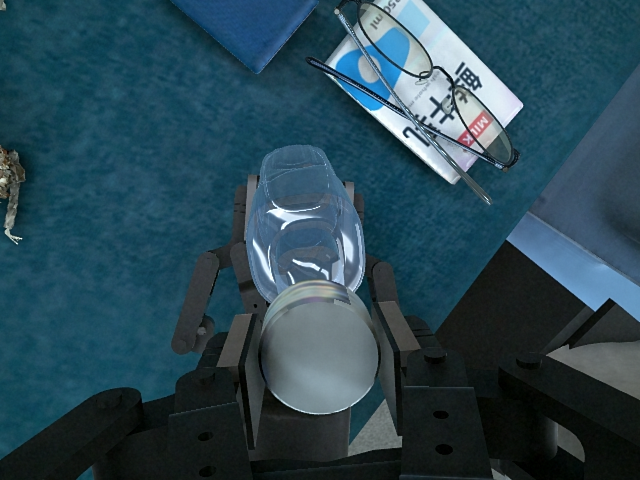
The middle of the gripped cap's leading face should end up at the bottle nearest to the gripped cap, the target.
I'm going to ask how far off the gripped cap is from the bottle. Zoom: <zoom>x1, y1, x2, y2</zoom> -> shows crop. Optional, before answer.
<zoom>160, 190, 390, 420</zoom>
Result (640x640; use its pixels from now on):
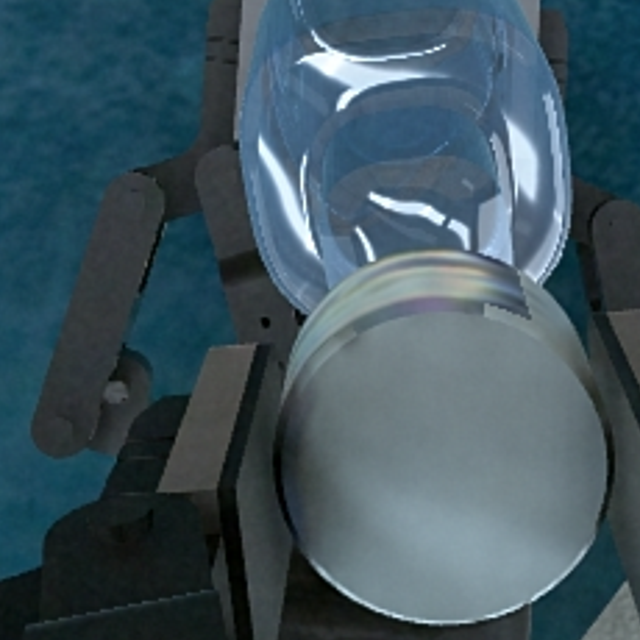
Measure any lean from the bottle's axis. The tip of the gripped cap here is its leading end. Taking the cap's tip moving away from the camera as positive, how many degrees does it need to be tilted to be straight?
-7°
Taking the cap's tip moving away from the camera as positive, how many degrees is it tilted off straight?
7°
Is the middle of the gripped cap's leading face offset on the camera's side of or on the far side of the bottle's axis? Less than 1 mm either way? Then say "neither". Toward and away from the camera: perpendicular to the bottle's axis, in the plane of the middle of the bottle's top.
Far side
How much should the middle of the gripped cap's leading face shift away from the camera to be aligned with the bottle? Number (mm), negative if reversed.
-1.7
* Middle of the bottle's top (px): (417, 250)
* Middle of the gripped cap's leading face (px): (438, 398)
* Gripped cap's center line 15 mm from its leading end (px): (444, 457)
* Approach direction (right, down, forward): [-0.07, -0.33, 0.94]
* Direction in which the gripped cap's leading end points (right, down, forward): [-0.04, -0.22, 0.97]
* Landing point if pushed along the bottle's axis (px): (421, 261)
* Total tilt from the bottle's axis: 7 deg
